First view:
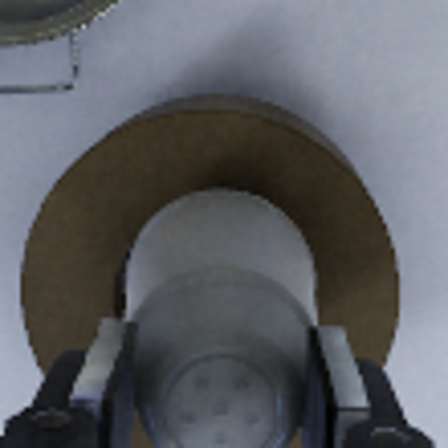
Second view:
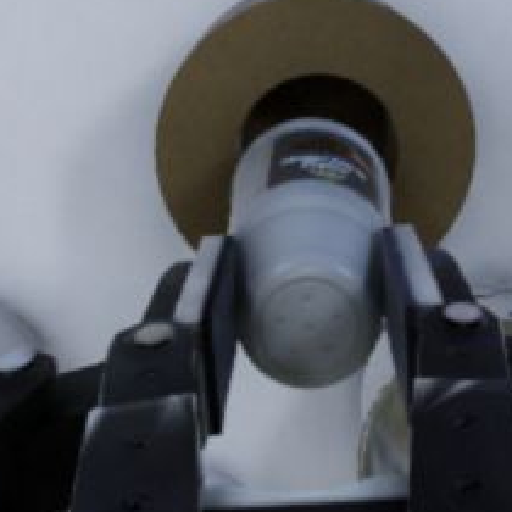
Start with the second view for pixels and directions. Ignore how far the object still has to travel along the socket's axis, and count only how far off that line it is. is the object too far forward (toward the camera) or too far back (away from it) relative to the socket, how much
too far back, 8.2 mm
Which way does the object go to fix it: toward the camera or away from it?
Toward the camera, 8.2 mm.
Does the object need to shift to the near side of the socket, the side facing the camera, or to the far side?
near
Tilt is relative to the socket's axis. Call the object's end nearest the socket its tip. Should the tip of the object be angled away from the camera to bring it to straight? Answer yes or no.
no
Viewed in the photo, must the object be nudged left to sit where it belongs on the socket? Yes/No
No
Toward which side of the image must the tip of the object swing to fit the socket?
Left
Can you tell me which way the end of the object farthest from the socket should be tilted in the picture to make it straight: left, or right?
Right
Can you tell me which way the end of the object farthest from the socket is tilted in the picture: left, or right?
Left
